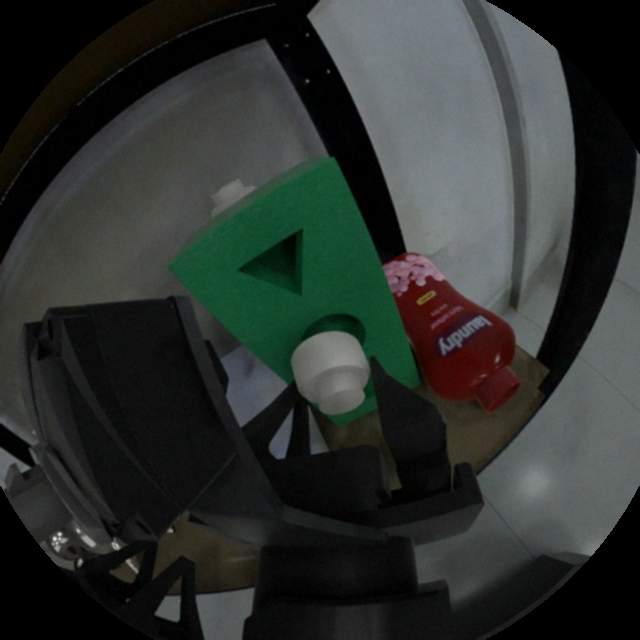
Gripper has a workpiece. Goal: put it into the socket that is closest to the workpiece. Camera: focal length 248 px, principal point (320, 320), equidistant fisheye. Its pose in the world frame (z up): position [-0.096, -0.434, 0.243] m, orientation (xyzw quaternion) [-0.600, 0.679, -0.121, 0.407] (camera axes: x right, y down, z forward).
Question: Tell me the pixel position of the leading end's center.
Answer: (326, 358)

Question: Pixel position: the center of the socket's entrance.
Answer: (334, 342)

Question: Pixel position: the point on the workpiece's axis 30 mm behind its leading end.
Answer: (340, 398)

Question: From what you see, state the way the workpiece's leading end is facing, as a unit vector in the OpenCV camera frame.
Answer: [-0.24, -0.65, 0.72]

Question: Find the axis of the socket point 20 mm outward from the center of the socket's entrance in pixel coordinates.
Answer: (343, 363)

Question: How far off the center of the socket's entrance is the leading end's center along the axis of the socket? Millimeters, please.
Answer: 12.9 mm

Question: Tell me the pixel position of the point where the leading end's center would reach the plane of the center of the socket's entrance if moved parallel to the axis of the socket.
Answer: (321, 344)

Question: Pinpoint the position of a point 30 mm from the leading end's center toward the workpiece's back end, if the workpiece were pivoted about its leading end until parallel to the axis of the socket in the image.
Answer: (341, 395)

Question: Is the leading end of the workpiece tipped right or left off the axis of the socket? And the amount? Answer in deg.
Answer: right, 2 degrees

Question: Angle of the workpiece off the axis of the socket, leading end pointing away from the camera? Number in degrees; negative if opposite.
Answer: -4

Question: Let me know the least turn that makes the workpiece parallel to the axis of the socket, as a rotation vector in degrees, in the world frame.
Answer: [-1, 3, 2]

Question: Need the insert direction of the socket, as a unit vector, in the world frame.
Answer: [0.95, 0.32, 0.00]

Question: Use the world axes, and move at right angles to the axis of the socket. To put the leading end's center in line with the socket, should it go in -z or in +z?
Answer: -z

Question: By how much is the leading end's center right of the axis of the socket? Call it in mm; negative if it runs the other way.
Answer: -8.2

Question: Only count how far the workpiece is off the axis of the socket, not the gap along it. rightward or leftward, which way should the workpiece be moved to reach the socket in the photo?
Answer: rightward

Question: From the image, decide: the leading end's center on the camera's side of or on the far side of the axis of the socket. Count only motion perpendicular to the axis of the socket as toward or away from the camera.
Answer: camera's side

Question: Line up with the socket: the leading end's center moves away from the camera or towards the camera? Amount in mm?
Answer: away, 2.6 mm
